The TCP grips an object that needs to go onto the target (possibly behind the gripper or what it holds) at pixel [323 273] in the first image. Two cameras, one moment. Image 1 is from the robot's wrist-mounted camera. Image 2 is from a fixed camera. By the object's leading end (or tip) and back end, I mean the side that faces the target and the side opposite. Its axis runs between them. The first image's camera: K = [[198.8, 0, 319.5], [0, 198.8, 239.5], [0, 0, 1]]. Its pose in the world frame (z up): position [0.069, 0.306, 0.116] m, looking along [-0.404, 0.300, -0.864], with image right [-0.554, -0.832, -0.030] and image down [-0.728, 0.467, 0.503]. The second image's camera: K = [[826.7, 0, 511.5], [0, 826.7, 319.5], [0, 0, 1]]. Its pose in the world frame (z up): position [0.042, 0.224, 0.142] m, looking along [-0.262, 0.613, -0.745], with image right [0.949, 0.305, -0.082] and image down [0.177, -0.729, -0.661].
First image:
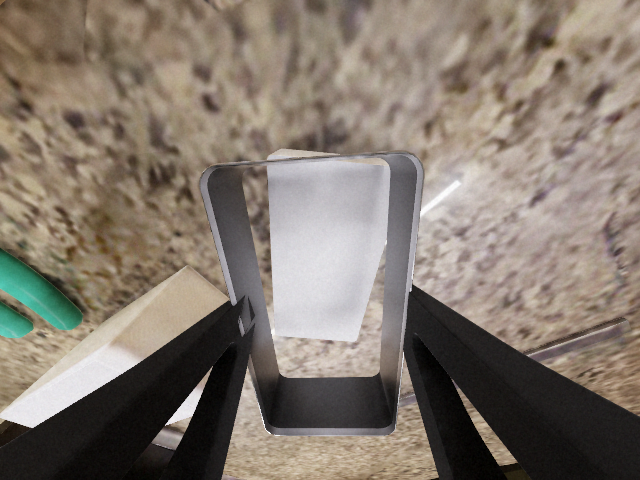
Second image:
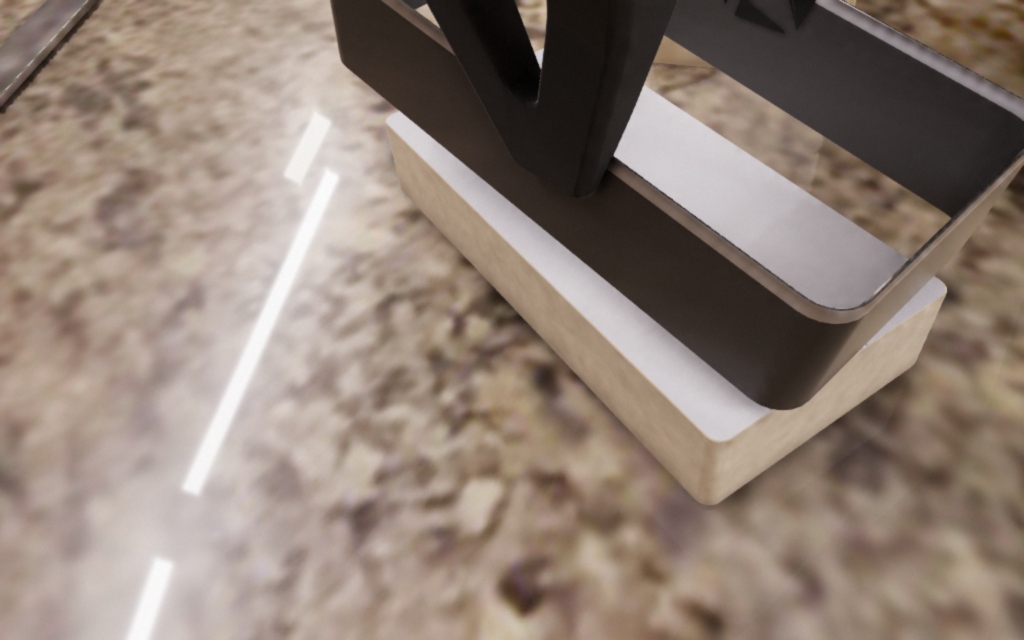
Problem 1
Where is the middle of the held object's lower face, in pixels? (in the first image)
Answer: (323, 292)
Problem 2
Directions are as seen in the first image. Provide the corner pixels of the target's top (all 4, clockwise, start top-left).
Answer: (265, 151), (410, 166), (356, 342), (273, 335)
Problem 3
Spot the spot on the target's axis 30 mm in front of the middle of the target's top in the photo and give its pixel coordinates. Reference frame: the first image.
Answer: (322, 330)
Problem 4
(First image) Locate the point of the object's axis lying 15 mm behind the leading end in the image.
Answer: (322, 318)
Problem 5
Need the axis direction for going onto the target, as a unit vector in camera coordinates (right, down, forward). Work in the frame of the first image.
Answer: [0.03, -0.50, 0.86]
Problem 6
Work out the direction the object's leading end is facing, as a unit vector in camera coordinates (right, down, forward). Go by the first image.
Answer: [0.03, -0.35, 0.93]
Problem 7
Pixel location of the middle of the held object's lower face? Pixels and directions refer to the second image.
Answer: (629, 135)
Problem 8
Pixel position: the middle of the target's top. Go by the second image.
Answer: (626, 191)
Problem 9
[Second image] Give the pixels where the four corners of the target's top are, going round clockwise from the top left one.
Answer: (378, 117), (572, 34), (958, 289), (716, 452)
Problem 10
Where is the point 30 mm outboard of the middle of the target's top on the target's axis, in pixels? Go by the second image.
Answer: (630, 42)
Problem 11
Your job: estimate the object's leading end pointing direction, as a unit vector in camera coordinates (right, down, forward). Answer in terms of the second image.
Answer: [-0.03, 0.56, 0.83]
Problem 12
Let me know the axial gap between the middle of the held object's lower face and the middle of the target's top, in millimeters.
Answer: 12
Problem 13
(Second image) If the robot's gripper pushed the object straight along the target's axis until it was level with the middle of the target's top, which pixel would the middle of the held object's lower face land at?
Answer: (627, 191)
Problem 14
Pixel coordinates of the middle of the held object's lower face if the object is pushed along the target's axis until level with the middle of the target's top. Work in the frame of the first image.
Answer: (323, 273)
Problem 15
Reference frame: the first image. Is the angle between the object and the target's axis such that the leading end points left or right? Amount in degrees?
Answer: 0°
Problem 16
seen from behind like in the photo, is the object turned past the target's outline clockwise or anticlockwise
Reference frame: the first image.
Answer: anticlockwise
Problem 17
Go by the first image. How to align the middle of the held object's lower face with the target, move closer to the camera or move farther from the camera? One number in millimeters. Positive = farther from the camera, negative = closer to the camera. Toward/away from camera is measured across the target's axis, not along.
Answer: 0
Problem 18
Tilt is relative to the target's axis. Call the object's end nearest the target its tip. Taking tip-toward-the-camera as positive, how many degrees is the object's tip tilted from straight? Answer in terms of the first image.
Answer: -9 degrees
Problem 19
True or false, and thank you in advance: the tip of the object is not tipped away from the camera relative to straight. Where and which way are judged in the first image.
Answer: False
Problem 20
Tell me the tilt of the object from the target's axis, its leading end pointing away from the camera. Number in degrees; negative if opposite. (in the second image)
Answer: 7
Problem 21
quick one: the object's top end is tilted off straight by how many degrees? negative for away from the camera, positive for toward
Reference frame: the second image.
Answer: +7°
